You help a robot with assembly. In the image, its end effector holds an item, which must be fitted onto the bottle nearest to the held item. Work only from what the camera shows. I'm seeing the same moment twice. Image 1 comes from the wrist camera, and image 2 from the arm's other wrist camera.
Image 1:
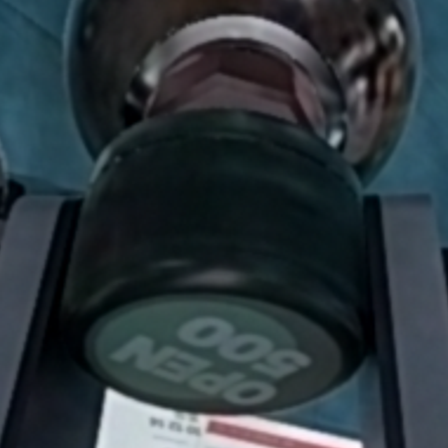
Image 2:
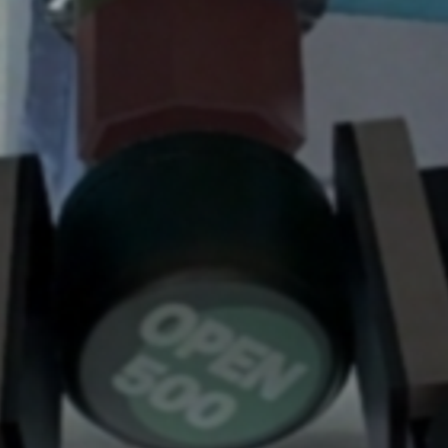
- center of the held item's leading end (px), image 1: (225, 206)
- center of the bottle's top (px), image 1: (231, 174)
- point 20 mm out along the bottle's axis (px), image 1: (225, 249)
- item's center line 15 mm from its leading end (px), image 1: (216, 325)
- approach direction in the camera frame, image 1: [0.02, -0.47, 0.88]
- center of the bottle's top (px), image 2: (189, 149)
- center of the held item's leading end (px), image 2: (195, 239)
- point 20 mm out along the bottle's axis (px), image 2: (194, 327)
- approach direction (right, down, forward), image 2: [-0.01, -0.94, 0.35]
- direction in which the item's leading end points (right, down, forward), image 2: [-0.02, -0.68, 0.74]
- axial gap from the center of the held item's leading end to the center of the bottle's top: 10 mm
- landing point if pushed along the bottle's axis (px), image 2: (192, 150)
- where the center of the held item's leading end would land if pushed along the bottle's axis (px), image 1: (228, 172)

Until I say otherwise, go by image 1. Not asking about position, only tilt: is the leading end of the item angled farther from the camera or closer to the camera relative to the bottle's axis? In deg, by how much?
closer, 27°

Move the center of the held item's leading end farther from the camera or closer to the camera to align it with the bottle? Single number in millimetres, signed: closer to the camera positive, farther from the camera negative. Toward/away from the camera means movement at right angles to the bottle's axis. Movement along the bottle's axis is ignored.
0

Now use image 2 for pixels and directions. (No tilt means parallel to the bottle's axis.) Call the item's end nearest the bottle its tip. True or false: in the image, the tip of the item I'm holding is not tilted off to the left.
False

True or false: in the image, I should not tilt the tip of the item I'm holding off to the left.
True
